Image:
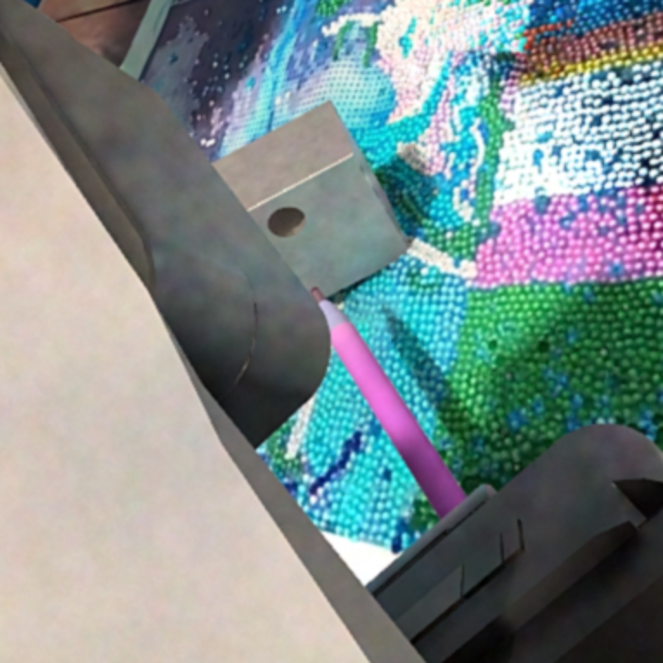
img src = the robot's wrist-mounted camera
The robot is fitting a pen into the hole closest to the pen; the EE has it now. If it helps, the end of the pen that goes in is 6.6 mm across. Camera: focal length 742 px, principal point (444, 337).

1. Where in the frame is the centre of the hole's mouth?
(286, 222)
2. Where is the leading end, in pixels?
(314, 290)
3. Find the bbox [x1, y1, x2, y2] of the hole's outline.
[267, 207, 305, 236]
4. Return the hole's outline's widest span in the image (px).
39 px
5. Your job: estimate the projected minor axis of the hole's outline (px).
29 px
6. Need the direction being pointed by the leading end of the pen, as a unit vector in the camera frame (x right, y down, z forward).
[-0.50, -0.67, 0.55]
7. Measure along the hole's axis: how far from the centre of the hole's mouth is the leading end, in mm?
18.7 mm
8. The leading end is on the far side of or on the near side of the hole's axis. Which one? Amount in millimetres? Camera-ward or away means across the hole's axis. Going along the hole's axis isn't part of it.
Far side, 8.1 mm
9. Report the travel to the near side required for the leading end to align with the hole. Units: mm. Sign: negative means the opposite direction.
8.1
